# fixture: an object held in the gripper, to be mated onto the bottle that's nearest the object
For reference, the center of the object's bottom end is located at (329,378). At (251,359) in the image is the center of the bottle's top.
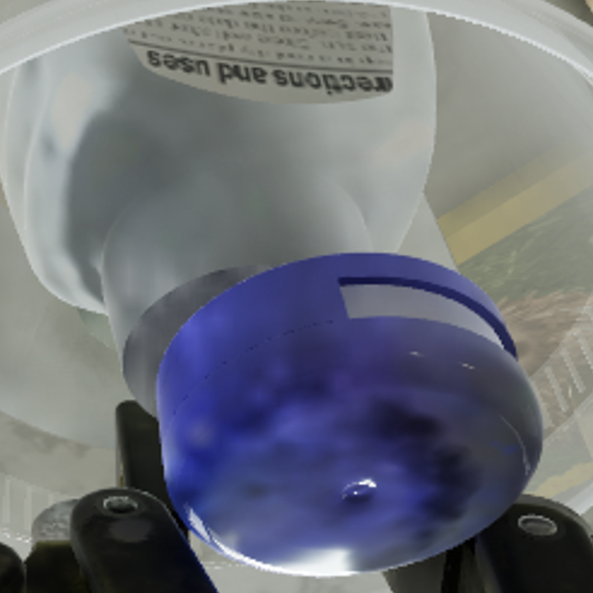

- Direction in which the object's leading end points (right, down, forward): [-0.03, -0.68, 0.73]
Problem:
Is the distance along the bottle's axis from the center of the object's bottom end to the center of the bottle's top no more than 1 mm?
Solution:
No
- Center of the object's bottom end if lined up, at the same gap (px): (255,381)
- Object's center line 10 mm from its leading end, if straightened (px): (346,447)
